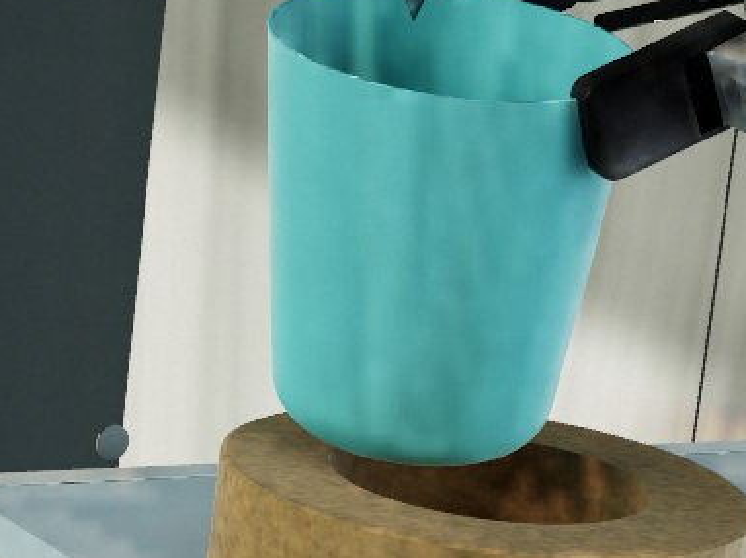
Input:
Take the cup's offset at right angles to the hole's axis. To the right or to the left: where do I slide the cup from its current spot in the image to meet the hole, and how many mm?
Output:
To the right, 18 mm
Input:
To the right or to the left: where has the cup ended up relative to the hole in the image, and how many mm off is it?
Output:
To the left, 18 mm
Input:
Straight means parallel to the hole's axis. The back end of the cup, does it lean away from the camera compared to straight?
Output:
No
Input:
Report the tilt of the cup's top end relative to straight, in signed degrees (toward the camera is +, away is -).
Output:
+7°
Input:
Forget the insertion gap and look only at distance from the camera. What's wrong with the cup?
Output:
Too far from the camera.
